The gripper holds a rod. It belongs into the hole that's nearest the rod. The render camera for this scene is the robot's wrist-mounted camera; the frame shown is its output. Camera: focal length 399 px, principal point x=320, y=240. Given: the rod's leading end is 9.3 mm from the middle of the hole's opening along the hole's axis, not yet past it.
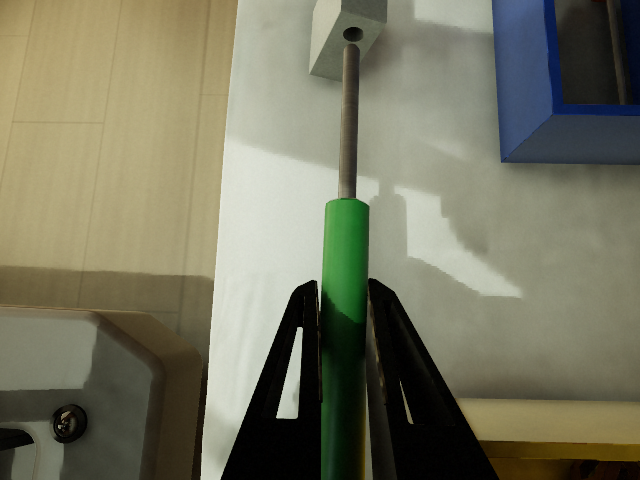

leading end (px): x=351, y=46
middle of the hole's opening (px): x=353, y=34
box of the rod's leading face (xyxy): [344, 41, 359, 51]
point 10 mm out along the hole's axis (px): x=352, y=58
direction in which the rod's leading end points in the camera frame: [0.05, -0.97, 0.24]
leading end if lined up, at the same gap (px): x=352, y=56
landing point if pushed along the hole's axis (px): x=352, y=24
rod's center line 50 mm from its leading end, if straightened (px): x=345, y=177

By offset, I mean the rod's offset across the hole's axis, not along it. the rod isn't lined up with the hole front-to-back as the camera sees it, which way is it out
forward, toward the camera

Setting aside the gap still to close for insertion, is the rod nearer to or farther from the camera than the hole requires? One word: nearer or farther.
nearer

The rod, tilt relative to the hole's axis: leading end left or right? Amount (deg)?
left, 1°

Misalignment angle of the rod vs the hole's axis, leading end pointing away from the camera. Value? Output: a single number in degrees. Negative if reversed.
3
